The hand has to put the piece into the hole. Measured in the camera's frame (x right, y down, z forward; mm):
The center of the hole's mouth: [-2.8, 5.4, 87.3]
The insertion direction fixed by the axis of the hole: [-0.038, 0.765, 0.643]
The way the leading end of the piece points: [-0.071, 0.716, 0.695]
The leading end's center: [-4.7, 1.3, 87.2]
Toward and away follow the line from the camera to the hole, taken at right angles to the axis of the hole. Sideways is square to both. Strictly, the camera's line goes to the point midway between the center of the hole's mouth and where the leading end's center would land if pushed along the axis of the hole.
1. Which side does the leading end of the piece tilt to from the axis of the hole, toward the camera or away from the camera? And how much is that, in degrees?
Away, 4 degrees
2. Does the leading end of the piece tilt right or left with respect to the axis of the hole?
Left
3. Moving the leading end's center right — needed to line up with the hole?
Yes
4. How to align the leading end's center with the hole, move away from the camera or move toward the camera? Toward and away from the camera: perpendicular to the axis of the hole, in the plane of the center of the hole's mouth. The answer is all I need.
Toward
